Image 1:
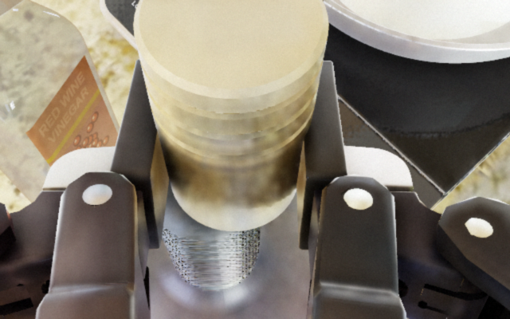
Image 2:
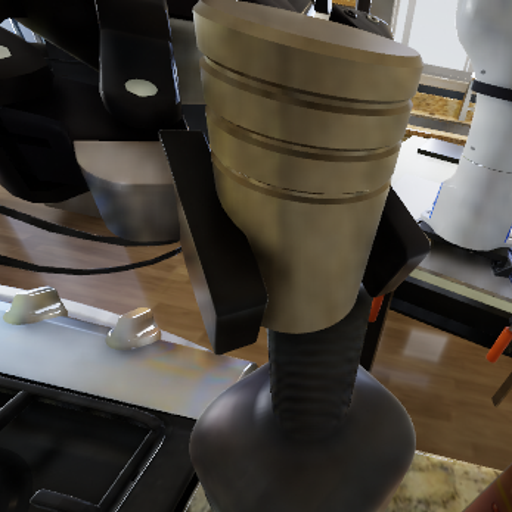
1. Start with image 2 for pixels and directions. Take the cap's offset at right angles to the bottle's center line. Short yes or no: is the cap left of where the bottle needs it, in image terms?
Yes
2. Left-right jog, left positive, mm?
-5.9 mm
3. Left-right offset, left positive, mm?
5.9 mm
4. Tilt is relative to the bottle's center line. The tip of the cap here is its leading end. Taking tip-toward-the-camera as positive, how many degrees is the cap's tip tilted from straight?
-5.1 degrees
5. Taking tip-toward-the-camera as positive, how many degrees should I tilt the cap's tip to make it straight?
5.1 degrees
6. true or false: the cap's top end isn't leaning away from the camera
true
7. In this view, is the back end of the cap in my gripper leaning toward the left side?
No
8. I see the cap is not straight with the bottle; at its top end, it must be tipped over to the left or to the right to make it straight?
It must be tipped to the left.
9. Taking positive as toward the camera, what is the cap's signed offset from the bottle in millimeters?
+4.1 mm
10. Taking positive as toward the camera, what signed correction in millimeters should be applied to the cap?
-4.1 mm
